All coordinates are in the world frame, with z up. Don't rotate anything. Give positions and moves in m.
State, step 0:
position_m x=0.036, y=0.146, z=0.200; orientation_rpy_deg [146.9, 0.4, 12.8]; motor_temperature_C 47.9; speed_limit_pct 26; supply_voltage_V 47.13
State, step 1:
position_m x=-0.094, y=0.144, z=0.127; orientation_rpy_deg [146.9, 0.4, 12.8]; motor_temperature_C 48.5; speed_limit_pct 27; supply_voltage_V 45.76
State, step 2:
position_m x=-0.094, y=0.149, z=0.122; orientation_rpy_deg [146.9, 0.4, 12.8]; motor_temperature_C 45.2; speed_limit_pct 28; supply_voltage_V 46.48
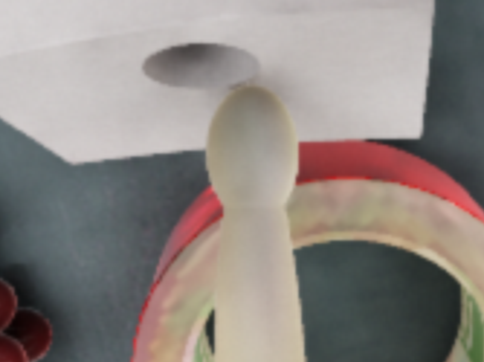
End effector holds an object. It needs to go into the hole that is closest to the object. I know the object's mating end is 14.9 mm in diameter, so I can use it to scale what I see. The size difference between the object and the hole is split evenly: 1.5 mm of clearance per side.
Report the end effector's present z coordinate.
0.122

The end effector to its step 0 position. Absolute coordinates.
x=0.036, y=0.146, z=0.200
